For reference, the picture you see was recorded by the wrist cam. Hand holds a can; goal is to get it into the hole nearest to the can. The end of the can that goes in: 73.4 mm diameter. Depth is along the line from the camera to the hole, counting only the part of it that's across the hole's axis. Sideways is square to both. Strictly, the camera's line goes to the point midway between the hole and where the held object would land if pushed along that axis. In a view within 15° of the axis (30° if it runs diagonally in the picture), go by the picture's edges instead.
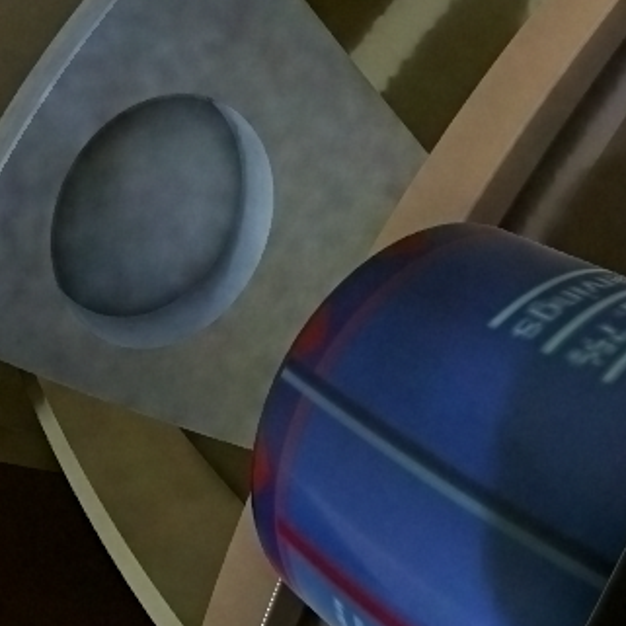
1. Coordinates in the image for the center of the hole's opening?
[168, 226]

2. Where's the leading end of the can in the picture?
[423, 426]

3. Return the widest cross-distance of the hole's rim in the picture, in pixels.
265 px

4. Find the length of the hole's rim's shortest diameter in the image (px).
210 px

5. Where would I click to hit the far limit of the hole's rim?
[242, 290]

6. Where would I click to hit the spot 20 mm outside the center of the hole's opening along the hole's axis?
[194, 250]

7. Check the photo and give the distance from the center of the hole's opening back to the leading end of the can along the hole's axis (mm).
113 mm

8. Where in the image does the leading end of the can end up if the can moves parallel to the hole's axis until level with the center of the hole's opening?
[170, 224]

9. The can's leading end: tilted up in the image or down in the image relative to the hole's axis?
down

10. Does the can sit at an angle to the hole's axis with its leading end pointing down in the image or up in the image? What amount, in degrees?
down, 2.3°

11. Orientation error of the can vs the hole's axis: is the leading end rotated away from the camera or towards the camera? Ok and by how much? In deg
away, 2.6°
